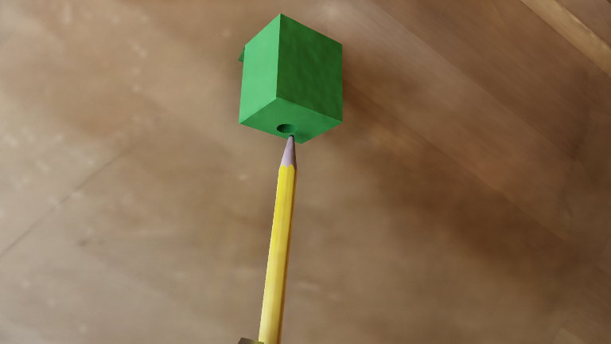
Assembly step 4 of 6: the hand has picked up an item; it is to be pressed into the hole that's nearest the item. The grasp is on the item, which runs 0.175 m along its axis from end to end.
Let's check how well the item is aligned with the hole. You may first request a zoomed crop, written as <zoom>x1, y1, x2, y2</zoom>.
<zoom>230, 100, 340, 210</zoom>
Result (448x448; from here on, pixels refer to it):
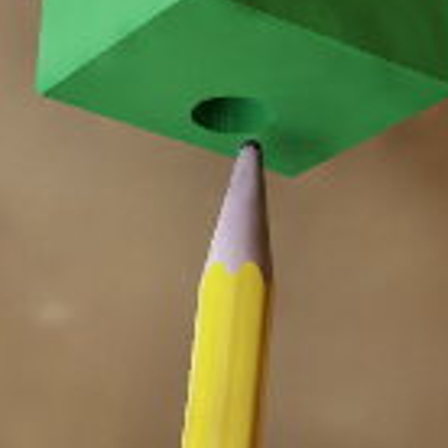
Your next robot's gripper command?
Swing the item's tail end 4 deg right and 9 deg farther from the camera, pivoting on its leading end. Shift the item 0.002 m left and 0.002 m closer to the camera. Then guide it straight in.
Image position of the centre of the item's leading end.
[252, 141]
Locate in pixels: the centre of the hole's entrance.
[233, 115]
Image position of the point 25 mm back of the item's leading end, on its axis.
[226, 364]
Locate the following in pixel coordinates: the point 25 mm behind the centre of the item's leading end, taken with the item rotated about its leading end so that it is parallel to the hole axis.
[242, 382]
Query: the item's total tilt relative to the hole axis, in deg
10 deg
